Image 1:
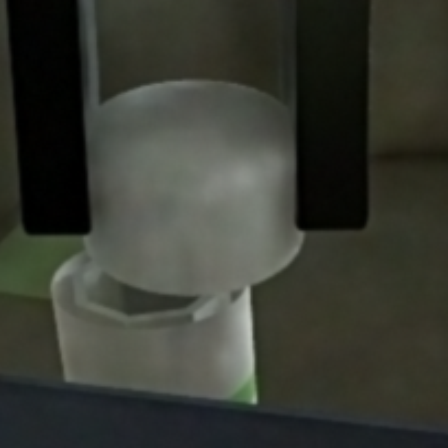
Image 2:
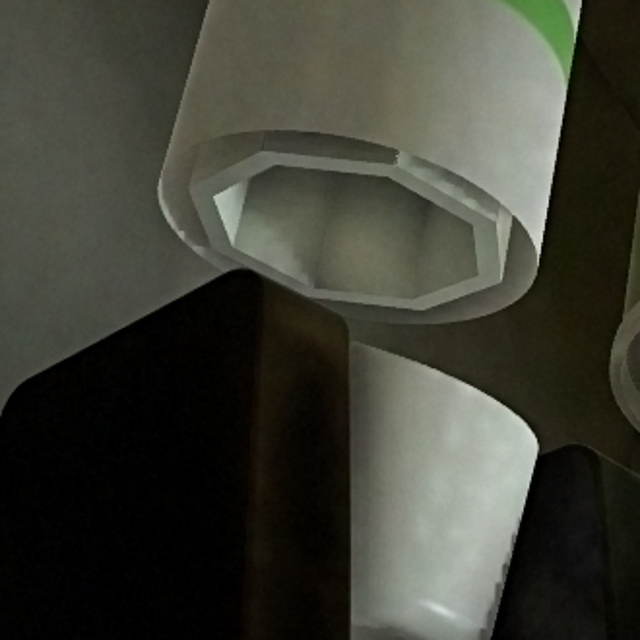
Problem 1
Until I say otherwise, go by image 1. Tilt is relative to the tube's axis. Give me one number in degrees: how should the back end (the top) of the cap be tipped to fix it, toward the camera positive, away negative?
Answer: -8°
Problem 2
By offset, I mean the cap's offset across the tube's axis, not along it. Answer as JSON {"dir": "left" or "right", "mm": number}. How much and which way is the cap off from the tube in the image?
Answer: {"dir": "right", "mm": 5.5}
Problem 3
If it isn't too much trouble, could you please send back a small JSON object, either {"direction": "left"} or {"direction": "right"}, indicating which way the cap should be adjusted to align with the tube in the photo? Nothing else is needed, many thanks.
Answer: {"direction": "left"}
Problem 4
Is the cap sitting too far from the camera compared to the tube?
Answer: No
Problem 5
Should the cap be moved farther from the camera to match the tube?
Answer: Yes
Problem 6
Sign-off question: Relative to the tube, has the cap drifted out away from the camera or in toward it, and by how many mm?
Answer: In toward the camera, 3.5 mm
